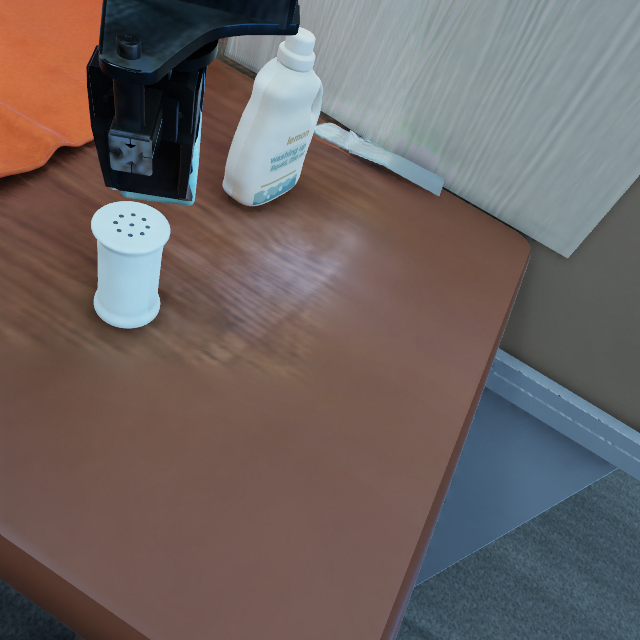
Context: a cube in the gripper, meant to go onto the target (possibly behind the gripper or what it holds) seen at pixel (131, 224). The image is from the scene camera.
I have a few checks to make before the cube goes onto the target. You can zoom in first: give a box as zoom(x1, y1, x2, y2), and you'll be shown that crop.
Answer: zoom(20, 130, 220, 330)
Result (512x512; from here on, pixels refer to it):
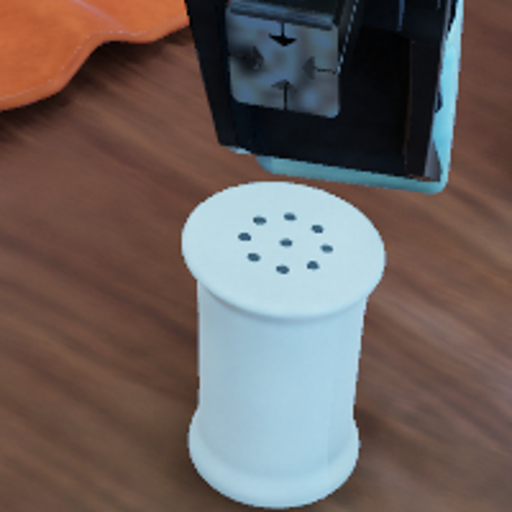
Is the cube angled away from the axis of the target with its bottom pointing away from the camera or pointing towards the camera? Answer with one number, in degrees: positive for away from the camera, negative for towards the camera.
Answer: +2
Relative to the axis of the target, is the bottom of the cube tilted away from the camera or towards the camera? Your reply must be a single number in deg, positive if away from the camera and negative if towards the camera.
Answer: +2
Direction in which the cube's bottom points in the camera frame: [-0.23, 0.60, 0.77]
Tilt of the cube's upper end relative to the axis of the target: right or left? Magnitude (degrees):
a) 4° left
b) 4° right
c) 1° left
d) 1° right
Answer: a
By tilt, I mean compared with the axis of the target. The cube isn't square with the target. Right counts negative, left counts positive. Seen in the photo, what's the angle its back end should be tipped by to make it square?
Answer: -4°
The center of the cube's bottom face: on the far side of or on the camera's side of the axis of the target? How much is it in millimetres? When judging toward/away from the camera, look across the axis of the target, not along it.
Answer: 2.4 mm to the camera's side
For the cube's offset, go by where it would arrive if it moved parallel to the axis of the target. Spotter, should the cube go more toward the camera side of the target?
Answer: No
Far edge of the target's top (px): (292, 180)
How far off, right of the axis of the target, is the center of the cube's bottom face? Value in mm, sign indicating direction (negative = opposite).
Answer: +9.3
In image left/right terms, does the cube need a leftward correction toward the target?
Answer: Yes
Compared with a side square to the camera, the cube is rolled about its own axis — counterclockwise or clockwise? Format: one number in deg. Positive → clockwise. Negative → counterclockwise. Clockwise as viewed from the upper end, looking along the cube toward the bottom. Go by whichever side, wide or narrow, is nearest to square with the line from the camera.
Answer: +6
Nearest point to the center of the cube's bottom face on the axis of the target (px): (293, 110)
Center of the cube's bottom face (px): (361, 131)
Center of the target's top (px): (286, 242)
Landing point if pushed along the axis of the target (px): (348, 261)
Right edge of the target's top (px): (386, 255)
